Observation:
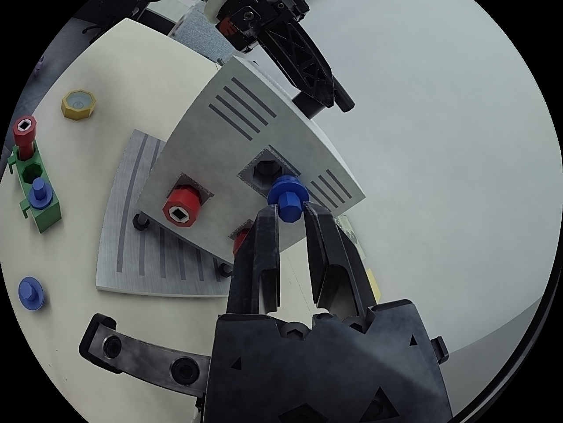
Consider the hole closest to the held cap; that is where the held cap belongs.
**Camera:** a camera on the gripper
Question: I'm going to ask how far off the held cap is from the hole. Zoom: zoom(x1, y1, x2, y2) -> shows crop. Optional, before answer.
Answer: zoom(200, 130, 320, 250)
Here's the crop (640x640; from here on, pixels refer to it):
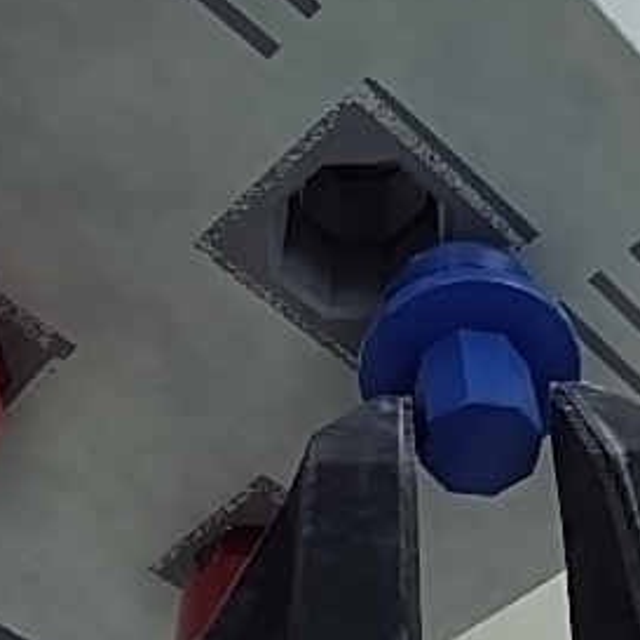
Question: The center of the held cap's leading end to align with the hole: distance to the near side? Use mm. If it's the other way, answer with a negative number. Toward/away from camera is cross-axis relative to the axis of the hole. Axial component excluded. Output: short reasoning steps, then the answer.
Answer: Leading end at (460, 305), hole at (360, 240)
Gap along the axis ≈ 2.0 mm
Pushed straight in, it lands at (459, 295)
Its miss has a component of 59.7 px to the far side
Scale that way ≈ 7.42 px/mm
Offset = 59.7 / 7.42 = 8.0 mm
=> 8.0
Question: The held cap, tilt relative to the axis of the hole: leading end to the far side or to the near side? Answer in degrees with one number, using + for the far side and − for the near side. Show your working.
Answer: Leading end at (460, 305)
20 mm back along its center line: (474, 402)
If it were straight, that would be at (473, 418)
The difference has a component of 14.9 px to the near side
At about 7.73 px/mm, that's 14.9 / 7.73 = 1.9 mm
Its tail end leans asin(1.9 / 20) = 5° that way, so its leading end points to the far side
=> 5
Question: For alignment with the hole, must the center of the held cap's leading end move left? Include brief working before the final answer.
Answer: Leading end at (460, 305), hole at (360, 240)
Gap along the axis ≈ 2.0 mm
Pushed straight in, it lands at (459, 295)
Its miss has a component of 96.2 px right
Scale that way ≈ 8.77 px/mm
Offset = 96.2 / 8.77 = 11.0 mm
=> Yes
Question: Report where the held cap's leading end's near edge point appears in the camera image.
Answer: (458, 237)
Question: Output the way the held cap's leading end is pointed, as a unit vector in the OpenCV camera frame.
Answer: [-0.05, -0.58, 0.81]
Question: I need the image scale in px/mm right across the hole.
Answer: 8.9
